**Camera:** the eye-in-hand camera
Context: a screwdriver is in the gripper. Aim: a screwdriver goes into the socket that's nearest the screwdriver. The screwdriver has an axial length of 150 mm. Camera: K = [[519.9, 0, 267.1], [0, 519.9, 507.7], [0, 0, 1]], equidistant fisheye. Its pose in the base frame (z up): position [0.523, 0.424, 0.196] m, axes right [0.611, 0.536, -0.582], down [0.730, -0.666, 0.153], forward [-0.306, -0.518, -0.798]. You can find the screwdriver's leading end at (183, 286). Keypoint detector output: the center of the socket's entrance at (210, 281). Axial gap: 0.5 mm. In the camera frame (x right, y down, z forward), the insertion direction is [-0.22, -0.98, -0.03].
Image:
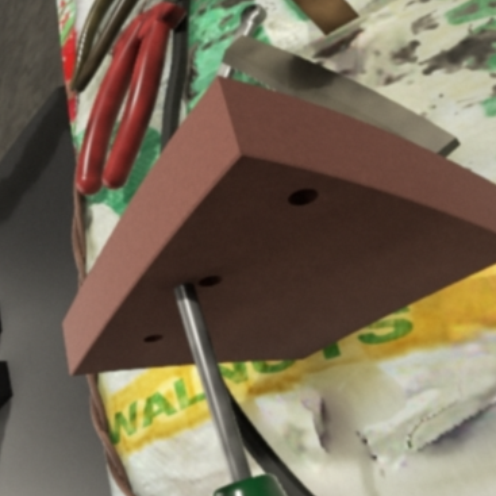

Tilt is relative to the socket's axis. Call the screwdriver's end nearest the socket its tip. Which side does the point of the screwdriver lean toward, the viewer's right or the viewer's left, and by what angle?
The viewer's left, 4°
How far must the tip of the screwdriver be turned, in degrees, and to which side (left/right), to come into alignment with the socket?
4 degrees, right
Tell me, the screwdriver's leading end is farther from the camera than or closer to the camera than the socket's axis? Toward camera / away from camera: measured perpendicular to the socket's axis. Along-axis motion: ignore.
Closer
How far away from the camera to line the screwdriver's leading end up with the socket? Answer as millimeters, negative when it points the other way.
+1.6
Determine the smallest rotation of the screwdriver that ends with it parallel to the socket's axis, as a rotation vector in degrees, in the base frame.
[-1, -2, -4]
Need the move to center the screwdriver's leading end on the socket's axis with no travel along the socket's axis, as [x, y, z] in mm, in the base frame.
[2.2, 3.4, -5.3]
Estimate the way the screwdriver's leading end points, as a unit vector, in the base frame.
[-0.87, 0.49, 0.04]
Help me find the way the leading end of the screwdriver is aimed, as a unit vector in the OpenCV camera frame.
[-0.29, -0.96, -0.02]
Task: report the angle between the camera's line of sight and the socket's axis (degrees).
66
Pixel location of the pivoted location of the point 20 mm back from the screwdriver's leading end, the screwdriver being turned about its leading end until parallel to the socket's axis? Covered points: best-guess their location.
(199, 363)
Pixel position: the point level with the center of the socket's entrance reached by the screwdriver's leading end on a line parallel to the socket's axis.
(183, 284)
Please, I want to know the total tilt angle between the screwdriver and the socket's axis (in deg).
4
